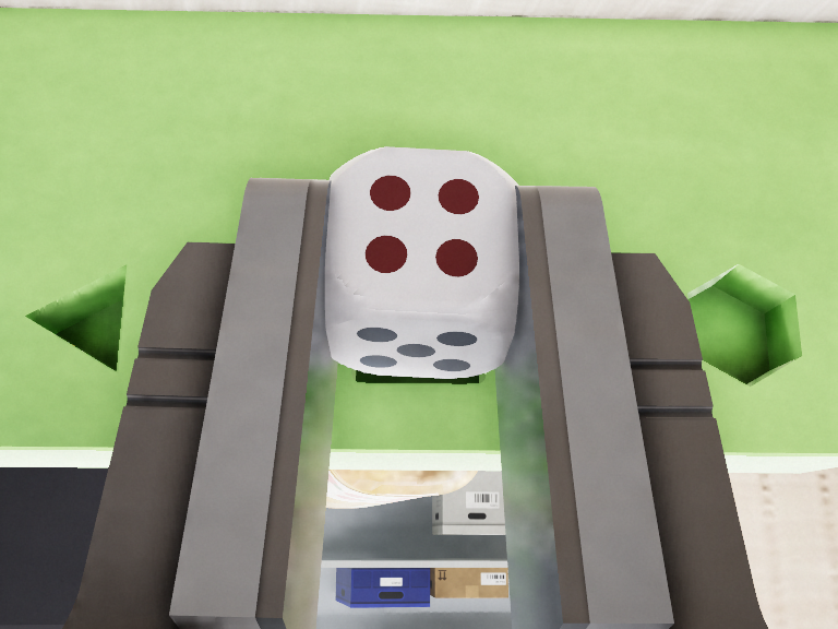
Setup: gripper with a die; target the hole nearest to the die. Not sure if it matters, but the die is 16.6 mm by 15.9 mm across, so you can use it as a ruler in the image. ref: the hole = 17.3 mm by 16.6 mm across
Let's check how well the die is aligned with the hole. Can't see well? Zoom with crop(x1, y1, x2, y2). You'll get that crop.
crop(160, 130, 530, 500)
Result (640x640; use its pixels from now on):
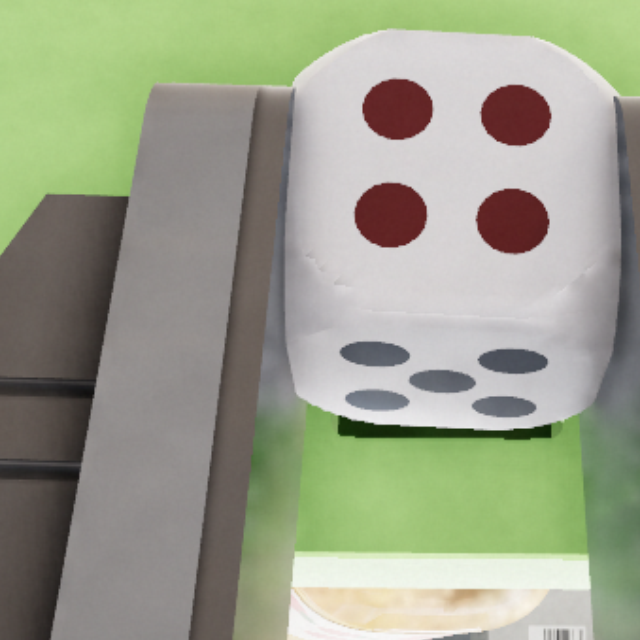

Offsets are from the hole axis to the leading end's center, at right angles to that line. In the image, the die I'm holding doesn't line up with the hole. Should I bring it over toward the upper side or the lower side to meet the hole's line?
upper

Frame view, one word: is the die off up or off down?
down

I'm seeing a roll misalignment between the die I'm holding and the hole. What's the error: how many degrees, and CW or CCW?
2° CW

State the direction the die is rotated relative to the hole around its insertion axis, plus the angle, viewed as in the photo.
clockwise, 2°

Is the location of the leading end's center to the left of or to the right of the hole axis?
Left

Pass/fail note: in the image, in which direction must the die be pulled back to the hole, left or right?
Right

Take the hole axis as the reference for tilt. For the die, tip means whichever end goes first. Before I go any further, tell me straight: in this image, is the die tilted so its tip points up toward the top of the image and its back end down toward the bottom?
No

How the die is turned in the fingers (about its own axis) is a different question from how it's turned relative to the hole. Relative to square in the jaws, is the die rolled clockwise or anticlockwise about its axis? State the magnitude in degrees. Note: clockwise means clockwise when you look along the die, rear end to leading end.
2 degrees clockwise
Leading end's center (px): x=444, y=302
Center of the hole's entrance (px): x=448, y=329
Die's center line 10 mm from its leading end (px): x=450, y=225
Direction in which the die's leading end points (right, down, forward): [-0.03, 0.38, 0.92]
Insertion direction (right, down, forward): [-0.02, 0.26, 0.97]

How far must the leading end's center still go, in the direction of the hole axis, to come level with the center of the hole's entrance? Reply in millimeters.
Can't tell exactly when looking along the axis: roughly 18 to 30 mm. A side view would settle it.
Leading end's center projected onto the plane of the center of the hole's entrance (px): x=438, y=391
